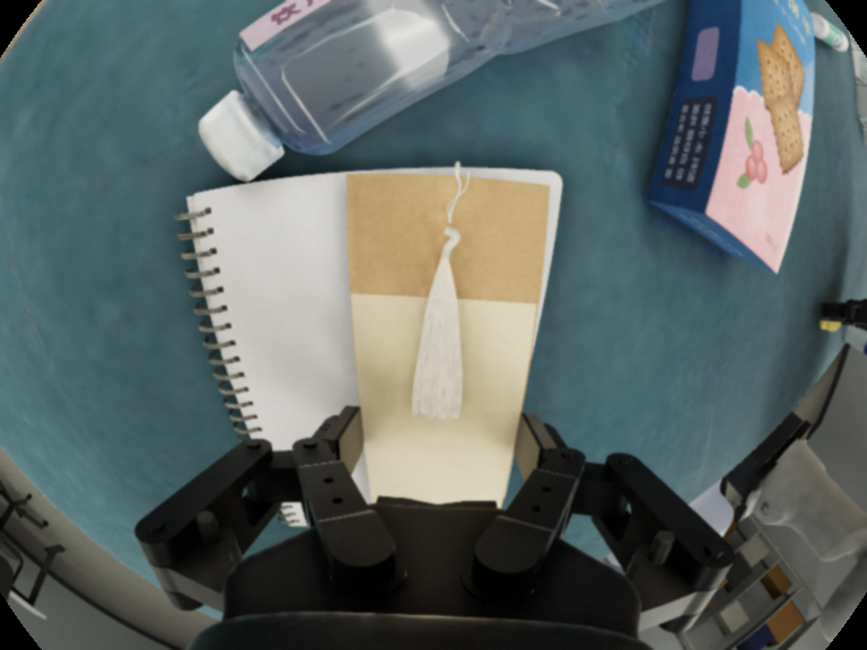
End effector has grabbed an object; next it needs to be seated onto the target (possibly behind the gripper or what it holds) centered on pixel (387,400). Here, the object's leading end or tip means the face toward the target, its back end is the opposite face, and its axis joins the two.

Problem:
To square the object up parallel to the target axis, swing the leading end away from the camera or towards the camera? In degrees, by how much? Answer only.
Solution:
towards, 4°

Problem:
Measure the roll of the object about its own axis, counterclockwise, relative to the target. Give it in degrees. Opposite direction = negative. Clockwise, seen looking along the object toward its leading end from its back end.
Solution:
-1

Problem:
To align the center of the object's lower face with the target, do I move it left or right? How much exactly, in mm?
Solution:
left, 21 mm

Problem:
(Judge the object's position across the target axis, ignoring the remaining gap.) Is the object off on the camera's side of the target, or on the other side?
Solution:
the other side

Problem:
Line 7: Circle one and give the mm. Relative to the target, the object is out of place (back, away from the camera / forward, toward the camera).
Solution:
Back, away from the camera, 3 mm

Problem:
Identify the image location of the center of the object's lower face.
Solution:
(439, 428)

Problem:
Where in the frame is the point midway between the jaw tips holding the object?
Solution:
(439, 431)

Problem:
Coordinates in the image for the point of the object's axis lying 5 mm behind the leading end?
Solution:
(439, 435)

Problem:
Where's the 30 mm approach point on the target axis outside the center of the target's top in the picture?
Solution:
(391, 443)

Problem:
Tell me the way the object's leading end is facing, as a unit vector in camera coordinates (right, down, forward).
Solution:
[0.05, -0.37, 0.93]

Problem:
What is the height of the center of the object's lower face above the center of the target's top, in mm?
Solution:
23 mm

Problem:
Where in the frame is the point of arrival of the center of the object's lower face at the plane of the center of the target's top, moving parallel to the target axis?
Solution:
(431, 397)

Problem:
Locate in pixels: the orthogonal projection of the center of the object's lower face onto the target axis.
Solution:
(390, 432)
